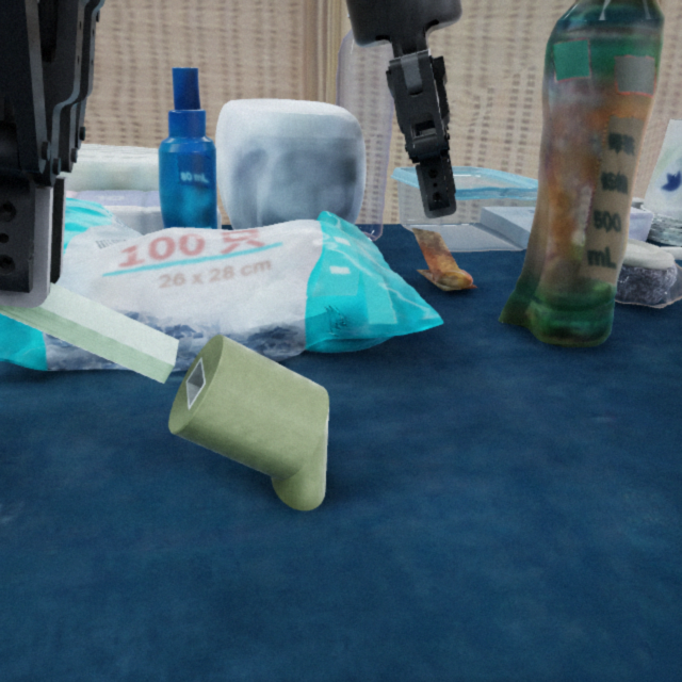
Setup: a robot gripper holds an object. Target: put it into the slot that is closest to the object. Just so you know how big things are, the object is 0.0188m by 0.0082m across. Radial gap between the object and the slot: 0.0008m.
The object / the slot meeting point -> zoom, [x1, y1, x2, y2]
[0, 220, 280, 500]
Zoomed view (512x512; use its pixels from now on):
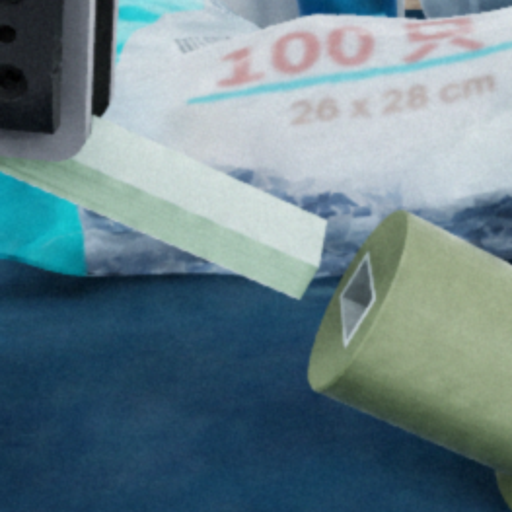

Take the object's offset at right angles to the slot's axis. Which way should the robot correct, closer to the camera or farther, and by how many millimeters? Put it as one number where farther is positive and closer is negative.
-3.8 mm

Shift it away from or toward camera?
Toward

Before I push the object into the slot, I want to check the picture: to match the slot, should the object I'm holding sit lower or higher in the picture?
lower

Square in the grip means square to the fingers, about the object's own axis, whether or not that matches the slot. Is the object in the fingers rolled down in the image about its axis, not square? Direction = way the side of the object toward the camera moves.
Yes

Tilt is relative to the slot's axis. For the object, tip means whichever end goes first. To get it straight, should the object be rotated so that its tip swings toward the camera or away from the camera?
Away from the camera

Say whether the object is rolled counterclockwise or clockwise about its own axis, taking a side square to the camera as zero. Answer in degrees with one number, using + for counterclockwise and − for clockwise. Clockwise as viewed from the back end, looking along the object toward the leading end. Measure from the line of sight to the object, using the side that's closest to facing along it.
-29

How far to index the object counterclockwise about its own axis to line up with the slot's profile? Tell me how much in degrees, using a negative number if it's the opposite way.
9

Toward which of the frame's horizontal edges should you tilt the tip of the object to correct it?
Toward the bottom edge
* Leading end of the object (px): (313, 259)
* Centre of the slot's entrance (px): (356, 297)
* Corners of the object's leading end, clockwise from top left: (326, 220), (319, 267), (299, 299), (308, 251)
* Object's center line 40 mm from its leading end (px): (113, 170)
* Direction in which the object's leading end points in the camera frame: [0.84, 0.42, 0.35]
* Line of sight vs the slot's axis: 76 degrees
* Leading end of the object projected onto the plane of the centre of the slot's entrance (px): (359, 281)
